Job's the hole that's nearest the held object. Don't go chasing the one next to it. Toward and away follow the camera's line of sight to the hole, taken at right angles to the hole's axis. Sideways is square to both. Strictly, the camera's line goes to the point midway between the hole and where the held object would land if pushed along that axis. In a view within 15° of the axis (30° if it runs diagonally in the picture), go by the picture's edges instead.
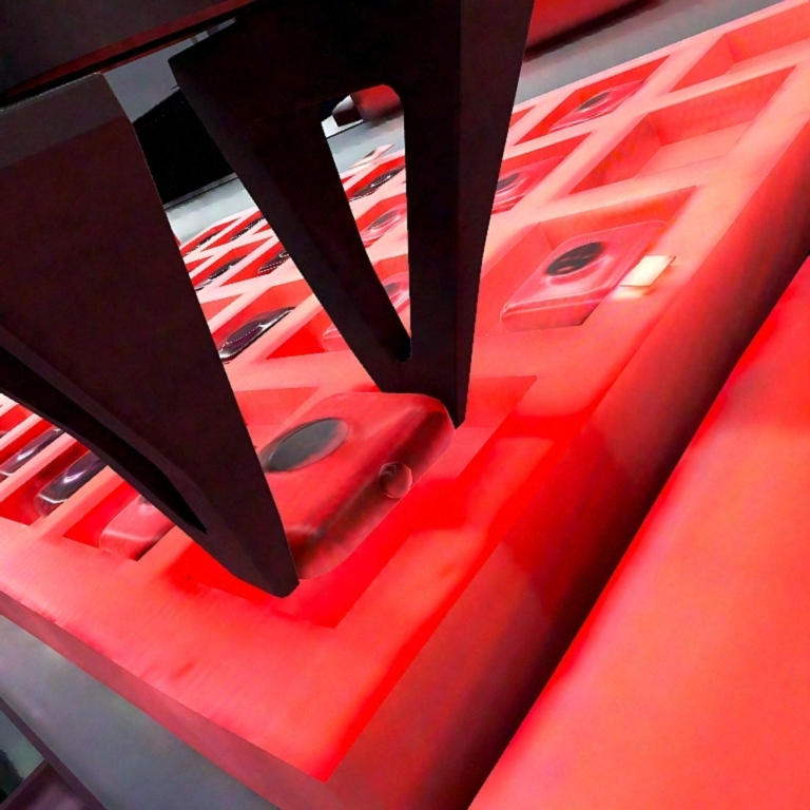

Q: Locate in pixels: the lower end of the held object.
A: (335, 491)
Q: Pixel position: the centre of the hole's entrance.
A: (360, 477)
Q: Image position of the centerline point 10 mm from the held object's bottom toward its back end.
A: (310, 446)
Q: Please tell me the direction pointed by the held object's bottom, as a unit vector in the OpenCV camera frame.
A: [0.38, 0.82, 0.42]
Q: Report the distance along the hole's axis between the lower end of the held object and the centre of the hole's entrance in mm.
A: 4.0 mm
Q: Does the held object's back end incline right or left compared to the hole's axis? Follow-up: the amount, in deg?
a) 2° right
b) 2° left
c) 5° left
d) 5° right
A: d
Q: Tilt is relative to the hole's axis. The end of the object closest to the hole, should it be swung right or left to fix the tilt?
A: It should be swung right.
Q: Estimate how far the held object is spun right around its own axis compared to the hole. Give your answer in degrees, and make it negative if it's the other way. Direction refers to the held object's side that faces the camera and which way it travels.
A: 1
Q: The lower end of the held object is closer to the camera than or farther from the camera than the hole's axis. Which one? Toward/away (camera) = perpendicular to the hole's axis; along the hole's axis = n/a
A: closer
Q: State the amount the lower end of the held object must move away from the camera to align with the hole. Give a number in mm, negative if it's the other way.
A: 6.6
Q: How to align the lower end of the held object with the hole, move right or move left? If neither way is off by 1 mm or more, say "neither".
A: right
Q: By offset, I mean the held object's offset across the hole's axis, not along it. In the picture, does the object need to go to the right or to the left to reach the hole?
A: It needs to go to the right.
